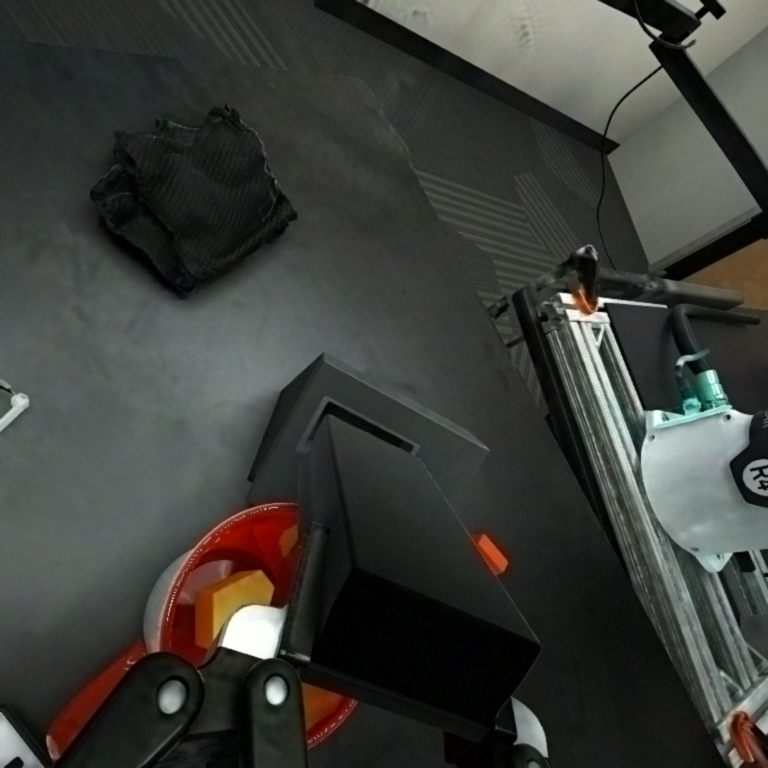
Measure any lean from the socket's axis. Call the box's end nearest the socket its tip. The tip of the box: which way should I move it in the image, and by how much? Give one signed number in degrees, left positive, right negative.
-2°

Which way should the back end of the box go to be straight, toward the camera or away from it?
Toward the camera, by 3°.

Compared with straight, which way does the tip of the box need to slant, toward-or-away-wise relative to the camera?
Away from the camera

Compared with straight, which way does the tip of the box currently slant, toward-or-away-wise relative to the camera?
Toward the camera

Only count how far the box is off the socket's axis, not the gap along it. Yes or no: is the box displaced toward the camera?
Yes

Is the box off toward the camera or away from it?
toward

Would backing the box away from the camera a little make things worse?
No
